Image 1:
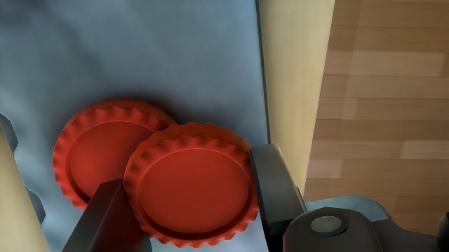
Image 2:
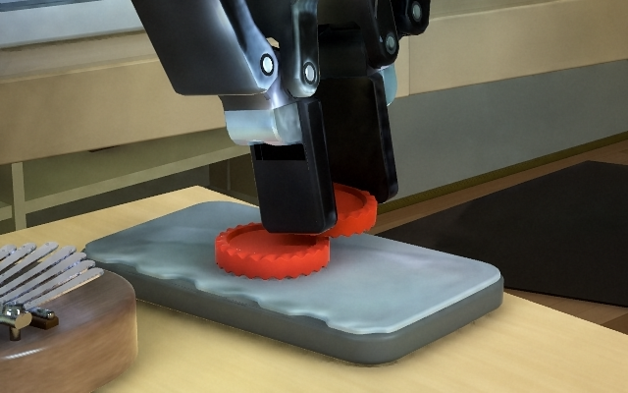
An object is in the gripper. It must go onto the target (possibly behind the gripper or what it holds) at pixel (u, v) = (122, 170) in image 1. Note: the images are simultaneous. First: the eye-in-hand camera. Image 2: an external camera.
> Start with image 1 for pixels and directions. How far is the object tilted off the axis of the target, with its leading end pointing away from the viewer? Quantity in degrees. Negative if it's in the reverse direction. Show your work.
If it were straight, the object would be seen about 33° from end-on
It's seen about 37° from end-on
Its back end leans 37 - 33 = 4° away from the viewer, so its leading end points toward the viewer
Final answer: -4
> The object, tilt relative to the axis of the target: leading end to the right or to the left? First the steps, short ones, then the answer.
Leading end at x=194, y=180
10 mm back along its center line: x=195, y=208
If it were straight, that would be at x=194, y=205
The difference has a component of 1.6 px to the right
At about 4.65 px/mm, that's 1.6 / 4.65 = 0.3 mm
Its back end leans asin(0.3 / 10) = 2° that way, so its leading end points to the left
Final answer: Left
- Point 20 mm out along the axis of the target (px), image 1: x=107, y=224
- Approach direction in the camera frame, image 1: [-0.07, -0.44, 0.90]
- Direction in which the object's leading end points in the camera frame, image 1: [-0.09, -0.50, 0.86]
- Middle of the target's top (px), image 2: x=272, y=238
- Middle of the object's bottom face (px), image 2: x=319, y=218
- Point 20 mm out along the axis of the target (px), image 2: x=271, y=169
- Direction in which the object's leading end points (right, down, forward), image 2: [-0.07, 0.94, 0.33]
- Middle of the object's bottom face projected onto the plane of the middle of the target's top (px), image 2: x=319, y=226
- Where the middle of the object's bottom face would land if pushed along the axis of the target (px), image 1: x=194, y=174
